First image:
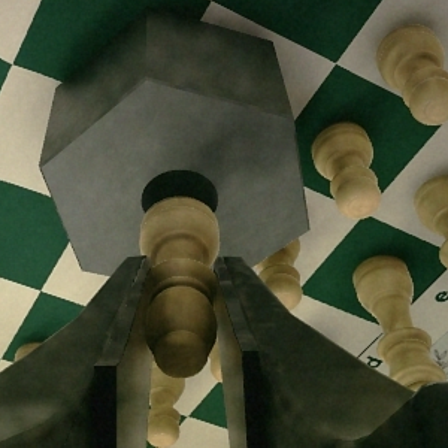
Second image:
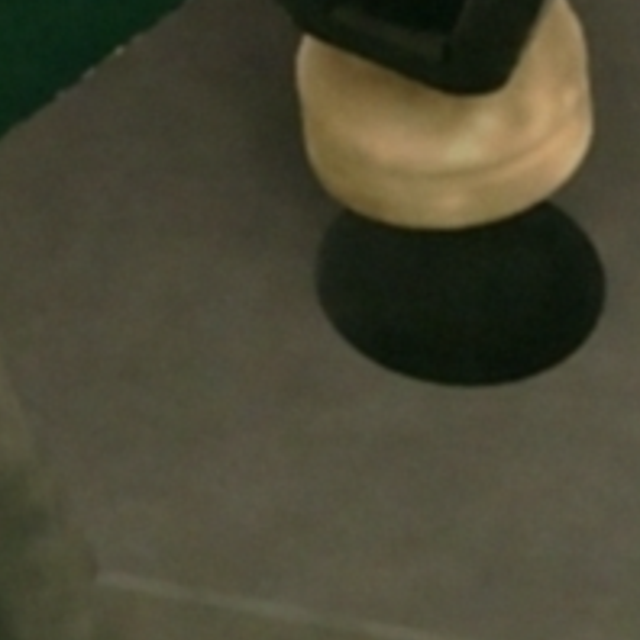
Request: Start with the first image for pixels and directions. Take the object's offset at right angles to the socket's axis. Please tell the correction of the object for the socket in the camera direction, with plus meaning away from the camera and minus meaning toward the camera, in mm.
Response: +1.7 mm
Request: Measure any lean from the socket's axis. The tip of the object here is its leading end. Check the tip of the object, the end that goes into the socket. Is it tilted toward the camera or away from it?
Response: Away from it
